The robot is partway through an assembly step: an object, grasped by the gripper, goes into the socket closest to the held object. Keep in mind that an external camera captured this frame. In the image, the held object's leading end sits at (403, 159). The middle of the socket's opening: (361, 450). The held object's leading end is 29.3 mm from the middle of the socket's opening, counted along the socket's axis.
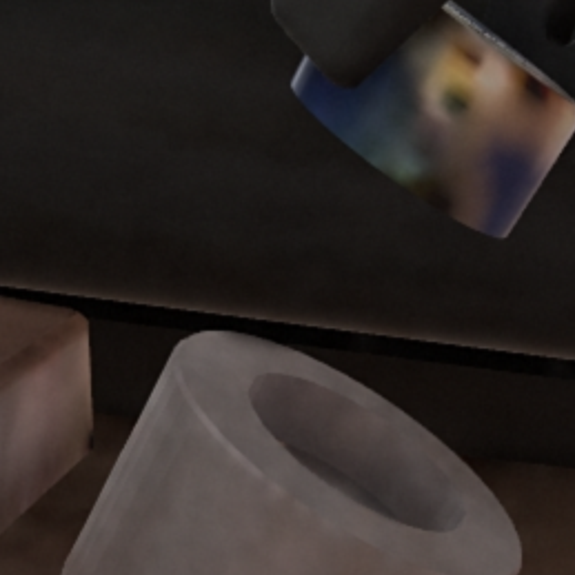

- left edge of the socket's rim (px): (250, 379)
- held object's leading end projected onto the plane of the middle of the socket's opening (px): (285, 367)
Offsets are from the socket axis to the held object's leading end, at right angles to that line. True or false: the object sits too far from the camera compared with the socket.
True
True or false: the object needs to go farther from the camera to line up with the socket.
False
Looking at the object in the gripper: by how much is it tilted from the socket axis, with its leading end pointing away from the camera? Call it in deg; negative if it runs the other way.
2
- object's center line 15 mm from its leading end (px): (473, 36)
